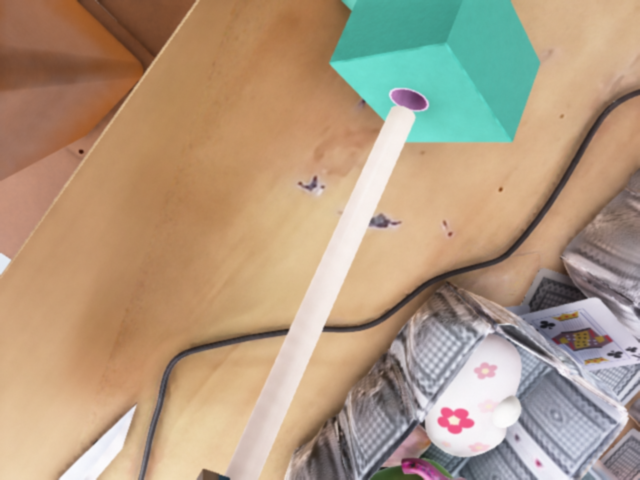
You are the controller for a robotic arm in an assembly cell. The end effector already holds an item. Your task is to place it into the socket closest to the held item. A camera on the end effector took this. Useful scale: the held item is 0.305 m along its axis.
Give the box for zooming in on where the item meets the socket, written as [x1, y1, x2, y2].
[340, 40, 480, 180]
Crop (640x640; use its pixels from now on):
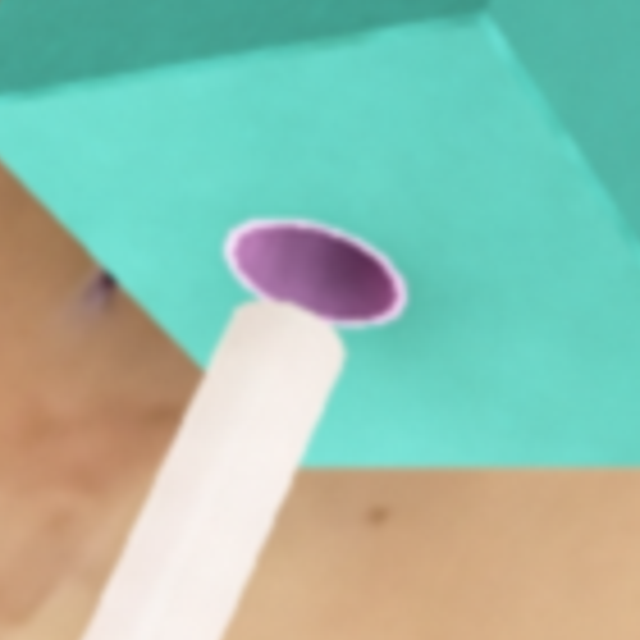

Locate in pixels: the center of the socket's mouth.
[314, 274]

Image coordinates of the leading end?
[287, 337]

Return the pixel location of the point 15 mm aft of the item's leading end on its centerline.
[229, 477]

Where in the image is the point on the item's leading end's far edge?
[275, 369]

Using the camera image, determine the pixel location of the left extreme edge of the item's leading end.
[230, 315]

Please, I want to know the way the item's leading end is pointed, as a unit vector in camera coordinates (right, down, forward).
[0.39, -0.88, 0.27]

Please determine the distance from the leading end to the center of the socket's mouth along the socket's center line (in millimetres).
6.9 mm

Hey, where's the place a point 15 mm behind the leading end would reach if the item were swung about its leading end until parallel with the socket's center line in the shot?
[228, 485]

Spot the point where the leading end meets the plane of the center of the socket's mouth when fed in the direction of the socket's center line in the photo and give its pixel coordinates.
[314, 270]

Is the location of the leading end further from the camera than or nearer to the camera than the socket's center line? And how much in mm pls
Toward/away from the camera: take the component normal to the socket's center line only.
nearer, 0.6 mm

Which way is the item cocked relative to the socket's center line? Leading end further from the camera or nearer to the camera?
further

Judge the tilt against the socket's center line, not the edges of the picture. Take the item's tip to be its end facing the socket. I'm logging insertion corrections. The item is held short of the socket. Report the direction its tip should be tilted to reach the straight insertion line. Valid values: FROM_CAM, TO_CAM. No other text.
TO_CAM
